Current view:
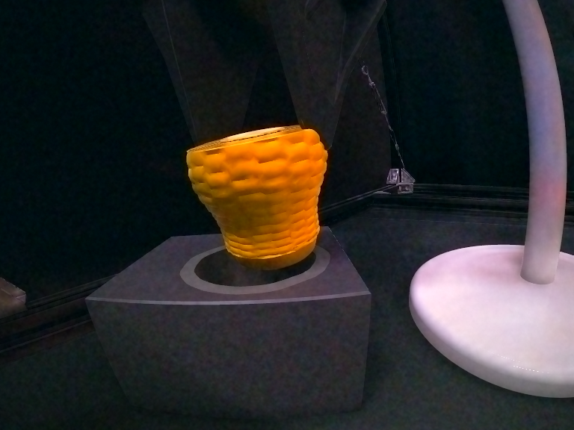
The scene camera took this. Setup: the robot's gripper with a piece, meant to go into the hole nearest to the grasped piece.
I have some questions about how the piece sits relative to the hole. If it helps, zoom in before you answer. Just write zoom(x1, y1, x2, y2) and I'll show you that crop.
zoom(110, 90, 360, 340)
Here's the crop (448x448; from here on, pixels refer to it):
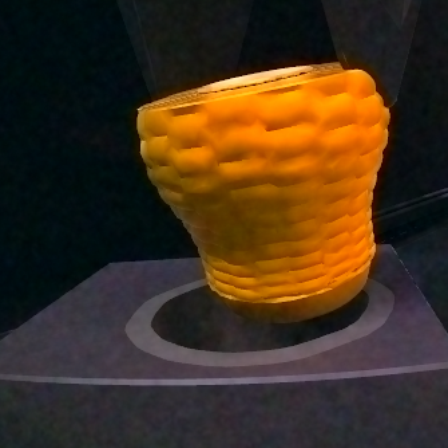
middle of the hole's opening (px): [259, 305]
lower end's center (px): [296, 284]
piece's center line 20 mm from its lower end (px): [273, 175]
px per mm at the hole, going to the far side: 2.0
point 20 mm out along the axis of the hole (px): [247, 189]
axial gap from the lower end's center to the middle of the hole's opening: 2.6 mm
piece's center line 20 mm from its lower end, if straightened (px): [286, 169]
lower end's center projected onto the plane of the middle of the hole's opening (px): [297, 298]
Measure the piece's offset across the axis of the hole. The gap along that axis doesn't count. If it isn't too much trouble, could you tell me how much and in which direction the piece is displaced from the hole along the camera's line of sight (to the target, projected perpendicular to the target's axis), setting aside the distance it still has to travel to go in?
1.6 mm away from the camera
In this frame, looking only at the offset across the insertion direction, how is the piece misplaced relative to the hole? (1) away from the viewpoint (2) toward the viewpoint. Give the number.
1
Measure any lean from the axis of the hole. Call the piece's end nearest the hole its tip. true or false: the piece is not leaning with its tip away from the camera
false
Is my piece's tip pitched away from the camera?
Yes.
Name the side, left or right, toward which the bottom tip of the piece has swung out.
right
